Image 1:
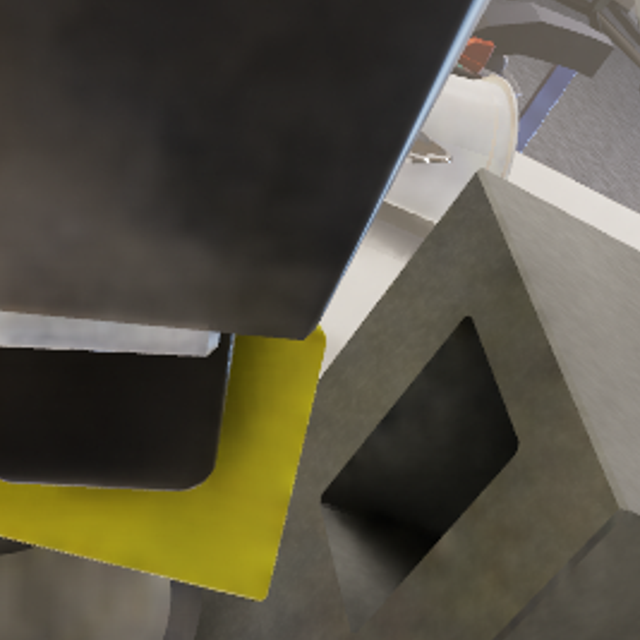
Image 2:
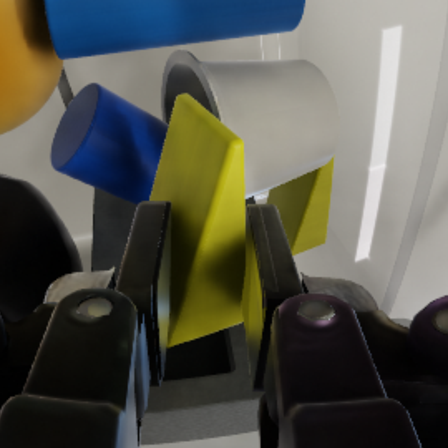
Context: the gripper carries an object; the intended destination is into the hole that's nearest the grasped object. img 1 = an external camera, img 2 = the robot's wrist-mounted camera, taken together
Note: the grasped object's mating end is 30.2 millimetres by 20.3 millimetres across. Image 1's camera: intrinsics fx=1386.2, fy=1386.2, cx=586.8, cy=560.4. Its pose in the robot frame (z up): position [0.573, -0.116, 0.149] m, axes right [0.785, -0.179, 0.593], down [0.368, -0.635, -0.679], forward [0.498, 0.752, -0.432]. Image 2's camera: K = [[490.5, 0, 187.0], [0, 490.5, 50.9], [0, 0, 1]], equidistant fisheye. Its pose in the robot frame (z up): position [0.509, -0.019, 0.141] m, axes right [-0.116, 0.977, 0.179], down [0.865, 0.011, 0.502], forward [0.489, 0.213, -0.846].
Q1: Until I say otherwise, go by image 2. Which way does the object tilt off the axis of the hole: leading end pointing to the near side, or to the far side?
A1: Near side

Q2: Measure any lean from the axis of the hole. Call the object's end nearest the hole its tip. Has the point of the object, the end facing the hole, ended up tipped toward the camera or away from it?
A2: Toward the camera

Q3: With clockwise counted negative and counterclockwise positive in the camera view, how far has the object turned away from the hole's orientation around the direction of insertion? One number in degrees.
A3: +15.5°

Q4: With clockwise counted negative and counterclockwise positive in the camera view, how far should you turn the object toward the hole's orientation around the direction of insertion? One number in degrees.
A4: -15.5°
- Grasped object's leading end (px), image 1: [277, 429]
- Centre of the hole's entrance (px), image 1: [410, 475]
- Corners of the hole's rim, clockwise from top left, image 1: [469, 310], [521, 448], [352, 638], [318, 498]
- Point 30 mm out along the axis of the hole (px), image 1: [153, 389]
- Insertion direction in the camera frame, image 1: [0.73, 0.23, 0.64]
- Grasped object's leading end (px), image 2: [184, 296]
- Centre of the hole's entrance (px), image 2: [187, 326]
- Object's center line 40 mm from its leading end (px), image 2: [166, 154]
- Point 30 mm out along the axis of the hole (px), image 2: [176, 268]
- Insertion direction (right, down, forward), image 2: [0.08, 0.85, 0.52]
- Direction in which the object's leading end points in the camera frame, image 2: [0.09, 0.96, 0.26]
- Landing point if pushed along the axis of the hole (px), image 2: [189, 324]
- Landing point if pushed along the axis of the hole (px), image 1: [407, 473]
